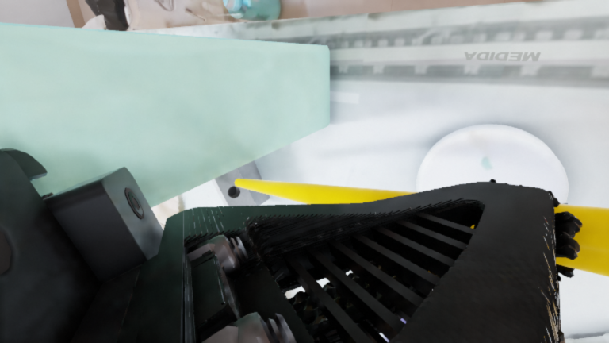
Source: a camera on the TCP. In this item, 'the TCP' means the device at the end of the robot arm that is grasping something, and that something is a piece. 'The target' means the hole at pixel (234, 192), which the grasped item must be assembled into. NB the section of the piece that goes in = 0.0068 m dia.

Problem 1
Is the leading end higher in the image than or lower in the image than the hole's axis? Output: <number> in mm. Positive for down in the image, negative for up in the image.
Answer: -9

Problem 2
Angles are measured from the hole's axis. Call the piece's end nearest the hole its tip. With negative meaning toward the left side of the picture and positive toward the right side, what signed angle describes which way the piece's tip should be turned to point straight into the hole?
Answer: +12°

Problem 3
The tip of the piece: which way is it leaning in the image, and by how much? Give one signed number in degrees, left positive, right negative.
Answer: 12°
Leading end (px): [238, 182]
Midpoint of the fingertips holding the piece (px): [519, 214]
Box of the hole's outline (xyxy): [227, 186, 240, 198]
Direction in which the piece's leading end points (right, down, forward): [-0.61, -0.03, 0.79]
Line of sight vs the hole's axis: 12°

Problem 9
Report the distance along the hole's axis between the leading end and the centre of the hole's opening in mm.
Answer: Can't tell exactly from nearly end-on: about 8 to 30 mm. A side view would help.
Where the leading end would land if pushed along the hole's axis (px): [234, 181]
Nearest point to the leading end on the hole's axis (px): [238, 194]
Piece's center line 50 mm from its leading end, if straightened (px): [257, 188]
